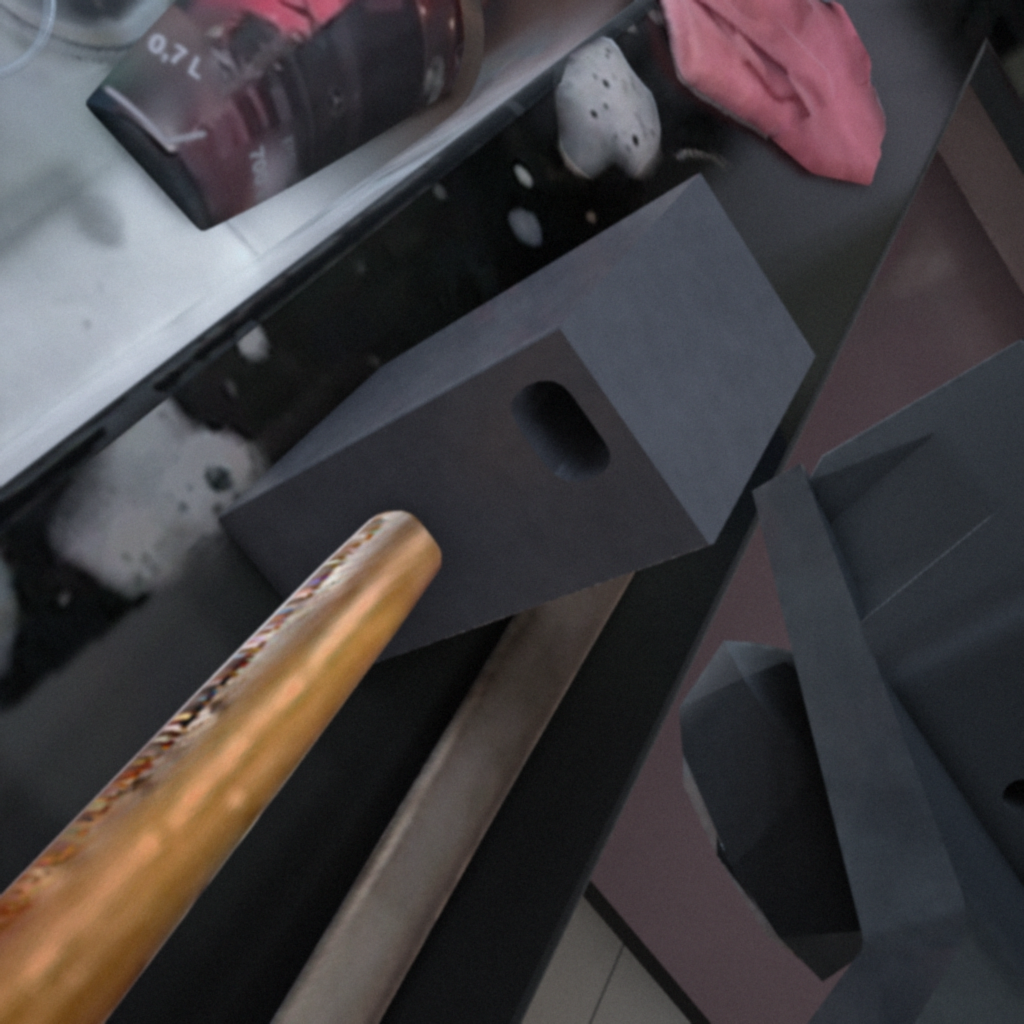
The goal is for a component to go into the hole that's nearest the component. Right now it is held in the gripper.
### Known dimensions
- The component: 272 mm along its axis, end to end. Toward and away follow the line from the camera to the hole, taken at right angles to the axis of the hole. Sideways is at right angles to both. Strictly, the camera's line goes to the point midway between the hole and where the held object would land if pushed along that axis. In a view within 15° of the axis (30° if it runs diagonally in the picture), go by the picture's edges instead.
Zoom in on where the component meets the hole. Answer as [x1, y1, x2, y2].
[50, 220, 630, 800]
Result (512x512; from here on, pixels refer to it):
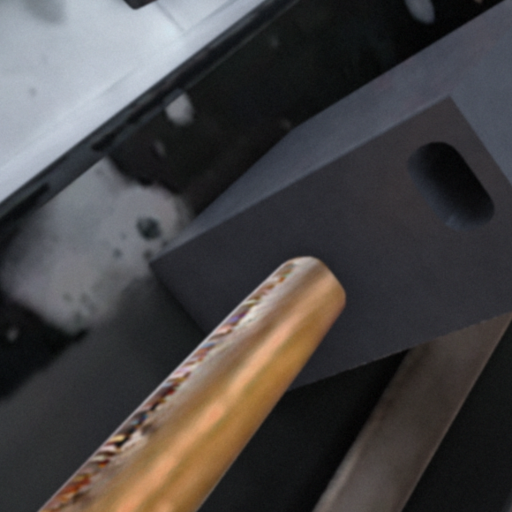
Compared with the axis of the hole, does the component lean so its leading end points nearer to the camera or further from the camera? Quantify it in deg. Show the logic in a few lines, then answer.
Leading end at (318, 280)
30 mm back along its center line: (205, 412)
If it were straight, that would be at (206, 409)
The difference has a component of 2.4 px further from the camera
At about 4.17 px/mm, that's 2.4 / 4.17 = 0.6 mm
Its back end leans asin(0.6 / 30) = 1° that way, so its leading end points nearer to the camera
=> Nearer, 1°
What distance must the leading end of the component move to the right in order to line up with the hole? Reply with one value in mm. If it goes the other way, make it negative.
6.2
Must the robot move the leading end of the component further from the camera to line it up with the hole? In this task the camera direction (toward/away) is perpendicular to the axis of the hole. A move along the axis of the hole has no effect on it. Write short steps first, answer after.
Leading end at (318, 280), hole at (449, 187)
Gap along the axis ≈ 9.5 mm
Pushed straight in, it lands at (347, 246)
Its miss has a component of 110.5 px further from the camera
Scale that way ≈ 4.82 px/mm
Offset = 110.5 / 4.82 = 22.9 mm
=> No
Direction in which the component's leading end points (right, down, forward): [0.44, -0.57, 0.70]
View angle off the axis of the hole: 40°
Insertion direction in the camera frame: [0.43, -0.55, 0.71]
